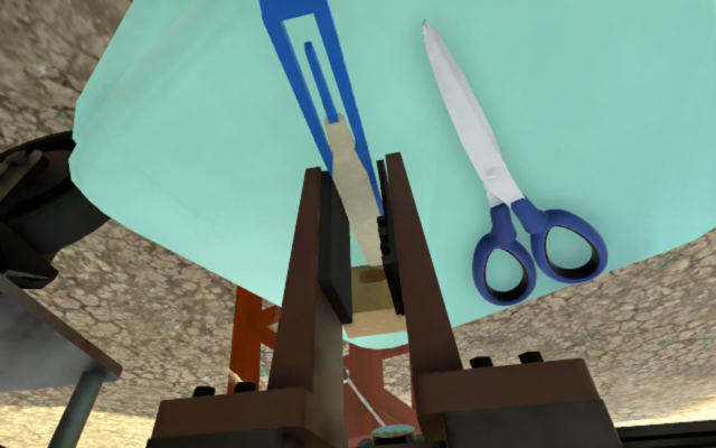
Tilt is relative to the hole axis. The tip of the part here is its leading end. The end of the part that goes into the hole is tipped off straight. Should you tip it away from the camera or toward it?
toward
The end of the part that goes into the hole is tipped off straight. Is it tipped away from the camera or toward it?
away
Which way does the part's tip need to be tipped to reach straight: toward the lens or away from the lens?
Toward the lens, by 5°.
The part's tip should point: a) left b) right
a
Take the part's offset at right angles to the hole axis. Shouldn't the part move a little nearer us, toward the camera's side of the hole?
Yes
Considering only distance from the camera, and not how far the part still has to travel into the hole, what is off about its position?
It is too far from the camera
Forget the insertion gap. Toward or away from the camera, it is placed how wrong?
Too far away from the camera
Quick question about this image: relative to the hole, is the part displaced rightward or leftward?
It's displaced rightward.
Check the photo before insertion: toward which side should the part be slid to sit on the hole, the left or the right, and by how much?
The left, 4.6 mm
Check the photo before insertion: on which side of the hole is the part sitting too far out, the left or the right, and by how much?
The right, 4.6 mm
